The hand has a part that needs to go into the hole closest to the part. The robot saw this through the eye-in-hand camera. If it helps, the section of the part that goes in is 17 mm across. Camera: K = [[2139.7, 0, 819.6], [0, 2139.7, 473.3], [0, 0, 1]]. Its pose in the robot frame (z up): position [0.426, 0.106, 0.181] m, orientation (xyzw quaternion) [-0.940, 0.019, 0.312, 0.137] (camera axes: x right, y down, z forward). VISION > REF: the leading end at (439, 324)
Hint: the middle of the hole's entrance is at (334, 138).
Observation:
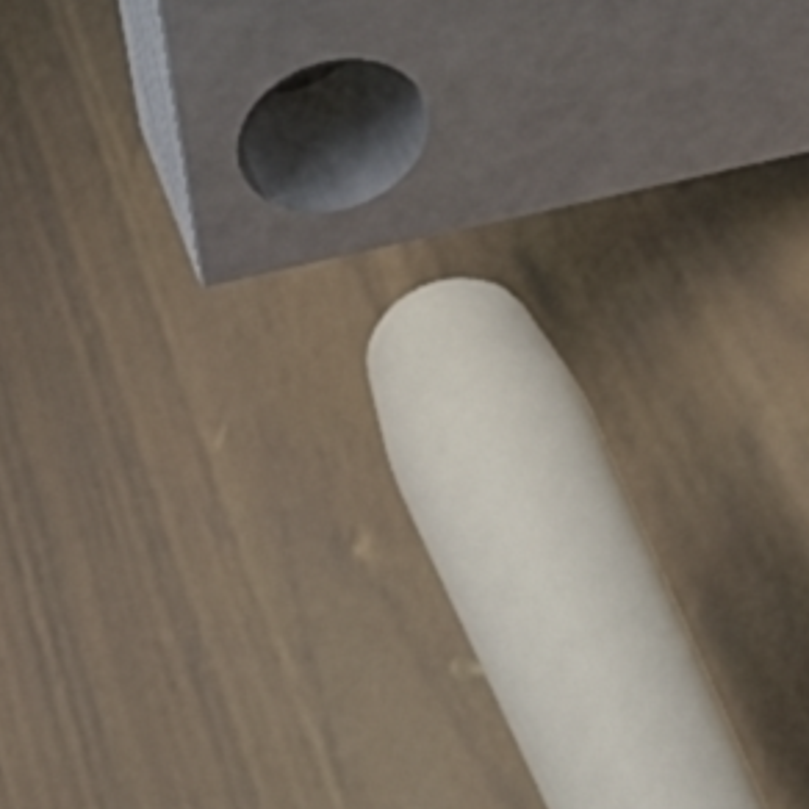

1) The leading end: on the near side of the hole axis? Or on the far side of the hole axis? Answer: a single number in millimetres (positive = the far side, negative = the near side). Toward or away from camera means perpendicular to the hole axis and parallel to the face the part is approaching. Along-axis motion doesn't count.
0.4
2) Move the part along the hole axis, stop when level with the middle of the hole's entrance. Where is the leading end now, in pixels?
(351, 134)
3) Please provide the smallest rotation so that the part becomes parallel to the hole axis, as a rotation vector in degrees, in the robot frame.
[1, 1, 0]
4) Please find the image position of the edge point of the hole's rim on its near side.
(302, 68)
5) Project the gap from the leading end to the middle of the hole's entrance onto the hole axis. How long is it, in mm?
26.0 mm
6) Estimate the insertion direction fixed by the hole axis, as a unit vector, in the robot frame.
[-0.57, 0.82, 0.00]
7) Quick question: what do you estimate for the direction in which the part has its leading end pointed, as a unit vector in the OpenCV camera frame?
[-0.40, -0.72, 0.57]
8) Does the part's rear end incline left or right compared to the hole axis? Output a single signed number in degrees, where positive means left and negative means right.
1
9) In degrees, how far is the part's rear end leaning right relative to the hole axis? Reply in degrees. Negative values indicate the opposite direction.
-1
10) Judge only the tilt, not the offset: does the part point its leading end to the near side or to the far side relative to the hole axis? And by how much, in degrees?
Far side, 1°
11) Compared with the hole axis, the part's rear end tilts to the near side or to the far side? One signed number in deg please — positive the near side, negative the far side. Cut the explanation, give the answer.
1
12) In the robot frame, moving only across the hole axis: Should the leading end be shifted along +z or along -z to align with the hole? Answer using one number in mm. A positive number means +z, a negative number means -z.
1.2
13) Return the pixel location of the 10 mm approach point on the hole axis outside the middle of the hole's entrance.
(366, 208)
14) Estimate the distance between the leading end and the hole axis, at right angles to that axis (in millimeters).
1.6 mm
